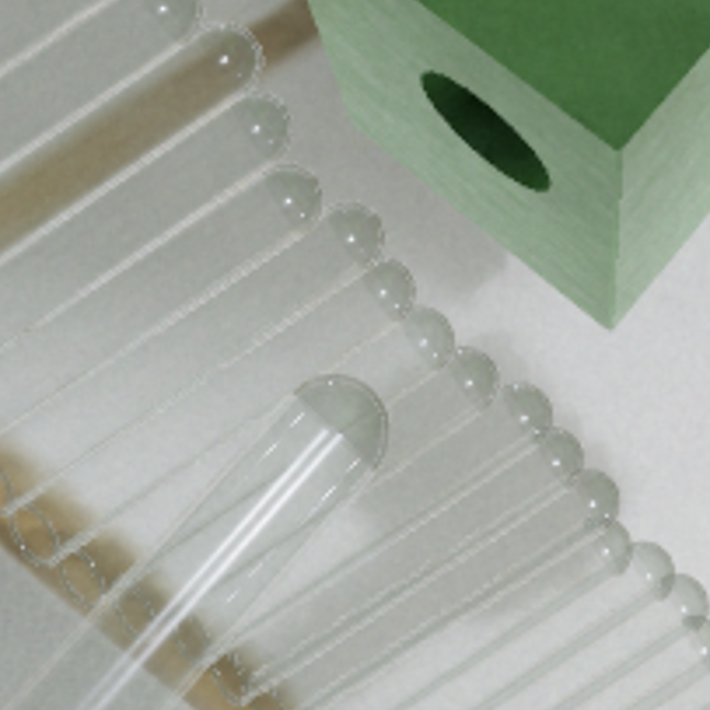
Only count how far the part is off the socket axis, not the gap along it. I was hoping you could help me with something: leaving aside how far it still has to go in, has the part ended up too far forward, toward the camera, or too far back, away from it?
back
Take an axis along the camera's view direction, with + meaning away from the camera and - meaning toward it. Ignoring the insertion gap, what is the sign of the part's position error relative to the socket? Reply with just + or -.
+
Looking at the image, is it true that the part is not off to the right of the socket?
No
